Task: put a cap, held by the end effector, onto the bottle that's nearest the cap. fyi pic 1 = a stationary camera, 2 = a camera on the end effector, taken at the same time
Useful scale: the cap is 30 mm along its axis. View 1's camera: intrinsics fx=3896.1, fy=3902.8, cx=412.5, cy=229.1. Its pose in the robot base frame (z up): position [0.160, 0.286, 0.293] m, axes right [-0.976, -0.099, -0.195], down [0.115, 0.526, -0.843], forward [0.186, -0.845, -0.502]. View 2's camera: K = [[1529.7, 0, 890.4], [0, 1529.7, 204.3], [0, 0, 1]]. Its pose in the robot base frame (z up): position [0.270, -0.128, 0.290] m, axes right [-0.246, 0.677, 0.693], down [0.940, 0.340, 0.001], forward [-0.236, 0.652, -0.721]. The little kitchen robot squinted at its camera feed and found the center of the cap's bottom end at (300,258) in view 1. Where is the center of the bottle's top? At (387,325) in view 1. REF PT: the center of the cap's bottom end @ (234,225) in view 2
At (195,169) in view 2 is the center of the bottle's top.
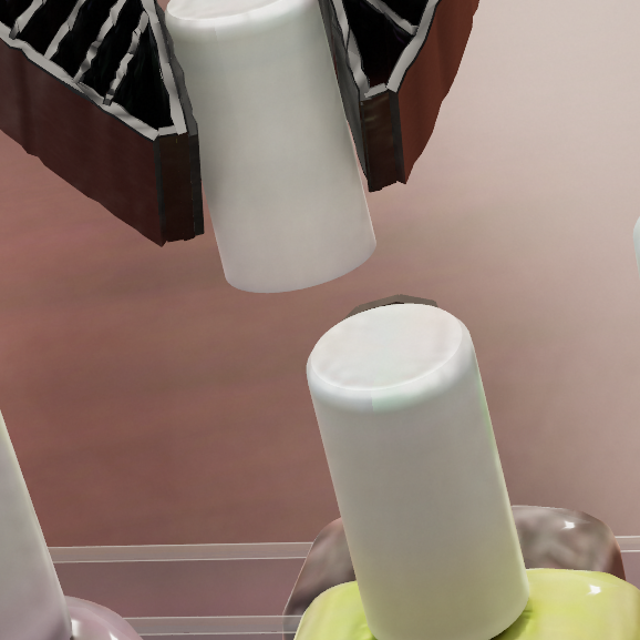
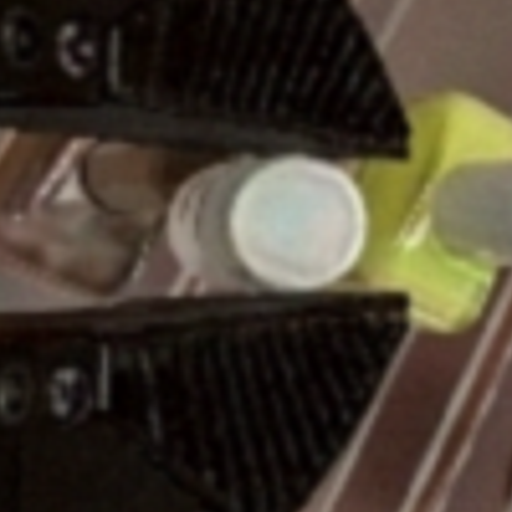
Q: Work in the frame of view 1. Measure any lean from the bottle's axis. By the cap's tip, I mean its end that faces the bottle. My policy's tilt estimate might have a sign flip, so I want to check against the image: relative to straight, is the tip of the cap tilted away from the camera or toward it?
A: The tip is tilted toward the camera.

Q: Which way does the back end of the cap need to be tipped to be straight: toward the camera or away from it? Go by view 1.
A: The back end needs to be tipped toward the camera.

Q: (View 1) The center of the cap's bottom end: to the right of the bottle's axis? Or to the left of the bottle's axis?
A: left

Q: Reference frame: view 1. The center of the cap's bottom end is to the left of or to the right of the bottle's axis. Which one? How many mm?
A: 7 mm left

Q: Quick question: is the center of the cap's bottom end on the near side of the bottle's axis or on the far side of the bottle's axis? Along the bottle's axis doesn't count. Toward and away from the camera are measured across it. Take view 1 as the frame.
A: near side

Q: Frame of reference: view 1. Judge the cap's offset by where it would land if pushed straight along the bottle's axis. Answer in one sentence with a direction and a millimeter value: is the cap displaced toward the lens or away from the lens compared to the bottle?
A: It is displaced 2 mm toward the lens.

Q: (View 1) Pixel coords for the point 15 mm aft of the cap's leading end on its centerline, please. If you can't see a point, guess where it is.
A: (268,127)

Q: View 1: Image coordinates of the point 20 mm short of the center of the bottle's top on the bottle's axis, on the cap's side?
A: (349,165)

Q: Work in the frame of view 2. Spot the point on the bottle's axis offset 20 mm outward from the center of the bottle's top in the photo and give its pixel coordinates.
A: (253,167)

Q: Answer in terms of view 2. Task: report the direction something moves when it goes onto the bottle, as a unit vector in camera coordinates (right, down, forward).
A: [-0.69, 0.00, 0.72]

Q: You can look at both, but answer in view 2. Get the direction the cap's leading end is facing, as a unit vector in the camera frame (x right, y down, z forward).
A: [-0.59, 0.02, 0.81]

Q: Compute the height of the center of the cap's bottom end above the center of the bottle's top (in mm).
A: 12

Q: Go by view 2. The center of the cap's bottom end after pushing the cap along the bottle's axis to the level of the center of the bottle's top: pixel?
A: (202,224)

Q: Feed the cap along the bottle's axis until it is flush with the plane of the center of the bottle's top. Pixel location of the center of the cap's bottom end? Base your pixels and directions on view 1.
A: (323,349)

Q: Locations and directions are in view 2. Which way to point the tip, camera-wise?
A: Toward the camera.

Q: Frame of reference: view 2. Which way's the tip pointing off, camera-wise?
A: Away from the camera.
